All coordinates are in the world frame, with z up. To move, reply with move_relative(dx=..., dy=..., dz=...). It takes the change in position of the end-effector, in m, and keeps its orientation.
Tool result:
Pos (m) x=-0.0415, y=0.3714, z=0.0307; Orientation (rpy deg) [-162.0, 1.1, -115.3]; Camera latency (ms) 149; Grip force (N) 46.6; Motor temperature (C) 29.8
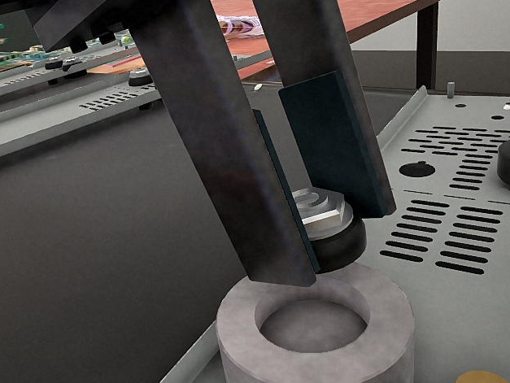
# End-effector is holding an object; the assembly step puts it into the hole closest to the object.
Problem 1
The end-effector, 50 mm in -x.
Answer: move_relative(dx=-0.0500, dy=0.0000, dz=0.0000)
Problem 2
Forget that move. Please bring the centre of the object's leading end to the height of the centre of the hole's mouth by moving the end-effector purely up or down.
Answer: move_relative(dx=0.0000, dy=0.0000, dz=-0.0143)
